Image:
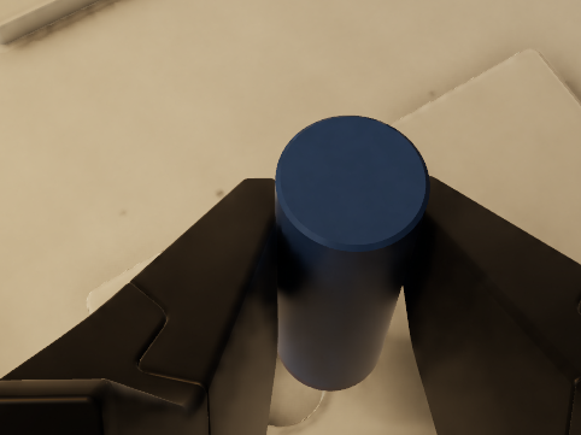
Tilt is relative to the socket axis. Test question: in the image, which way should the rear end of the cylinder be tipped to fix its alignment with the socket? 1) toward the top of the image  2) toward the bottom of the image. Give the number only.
2

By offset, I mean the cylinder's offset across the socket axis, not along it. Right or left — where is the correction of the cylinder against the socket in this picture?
Left

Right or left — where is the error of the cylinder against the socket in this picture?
Right

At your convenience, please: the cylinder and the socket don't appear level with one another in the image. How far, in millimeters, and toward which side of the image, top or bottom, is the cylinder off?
Toward the top, 1.6 mm

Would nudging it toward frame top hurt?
Yes

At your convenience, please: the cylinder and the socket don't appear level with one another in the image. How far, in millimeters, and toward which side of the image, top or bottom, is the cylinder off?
Toward the top, 1.6 mm
